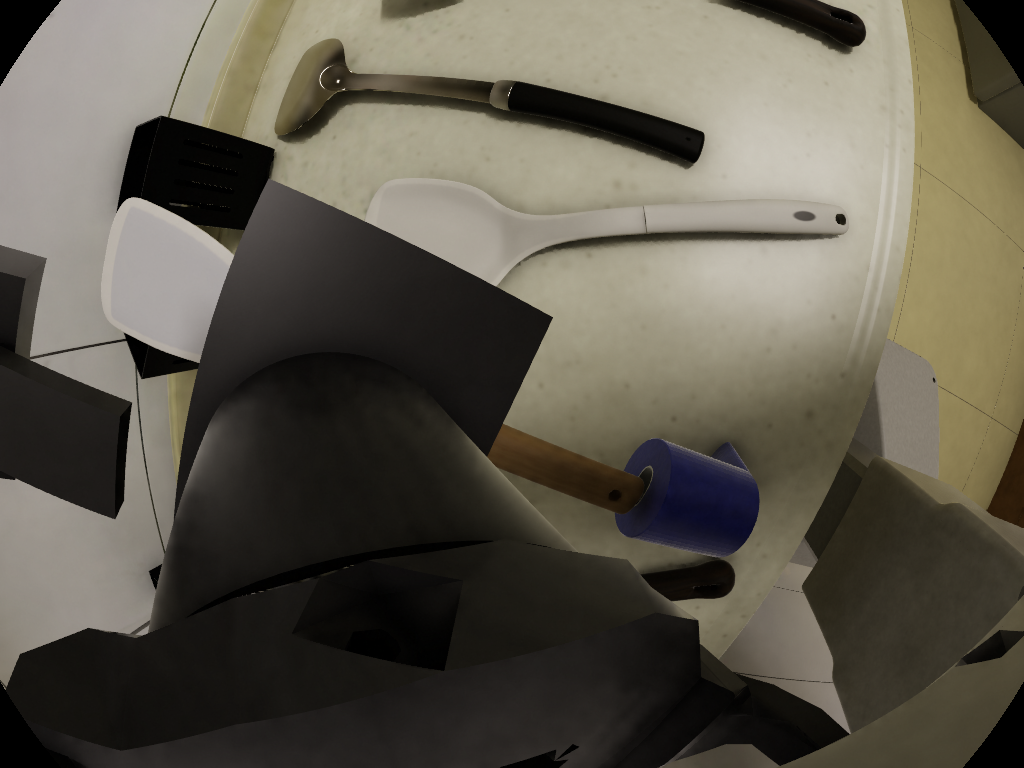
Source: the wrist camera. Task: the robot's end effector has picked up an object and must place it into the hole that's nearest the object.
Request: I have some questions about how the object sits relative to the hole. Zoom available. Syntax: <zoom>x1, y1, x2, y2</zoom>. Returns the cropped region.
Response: <zoom>500, 380, 710, 590</zoom>
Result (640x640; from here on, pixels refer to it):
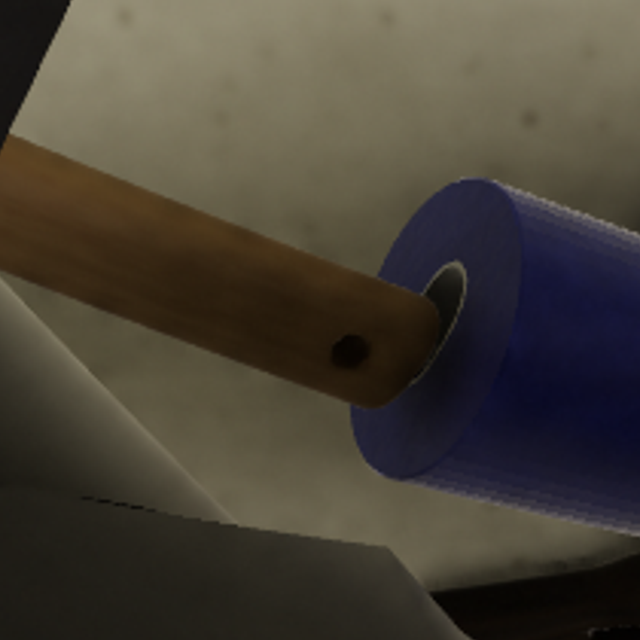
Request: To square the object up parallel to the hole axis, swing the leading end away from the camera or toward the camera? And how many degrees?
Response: 4.4° toward
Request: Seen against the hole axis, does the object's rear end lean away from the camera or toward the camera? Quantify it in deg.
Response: 4.4° toward
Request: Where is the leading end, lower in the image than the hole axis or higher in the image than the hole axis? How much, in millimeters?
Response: 6 mm lower
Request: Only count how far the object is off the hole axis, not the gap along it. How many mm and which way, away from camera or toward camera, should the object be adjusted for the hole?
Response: 6 mm away from the camera.
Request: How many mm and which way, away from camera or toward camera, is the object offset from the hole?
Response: 6 mm toward the camera.
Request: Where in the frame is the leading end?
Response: (416, 361)
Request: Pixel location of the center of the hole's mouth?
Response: (428, 325)
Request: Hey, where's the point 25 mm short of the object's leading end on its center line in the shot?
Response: (287, 313)
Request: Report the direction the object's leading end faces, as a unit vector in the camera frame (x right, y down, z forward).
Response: [0.90, 0.40, 0.19]
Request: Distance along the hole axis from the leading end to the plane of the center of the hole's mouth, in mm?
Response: 3 mm
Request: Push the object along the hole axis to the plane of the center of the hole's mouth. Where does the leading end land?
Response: (432, 366)
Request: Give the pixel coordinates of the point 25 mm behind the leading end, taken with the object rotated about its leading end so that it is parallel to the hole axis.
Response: (279, 319)
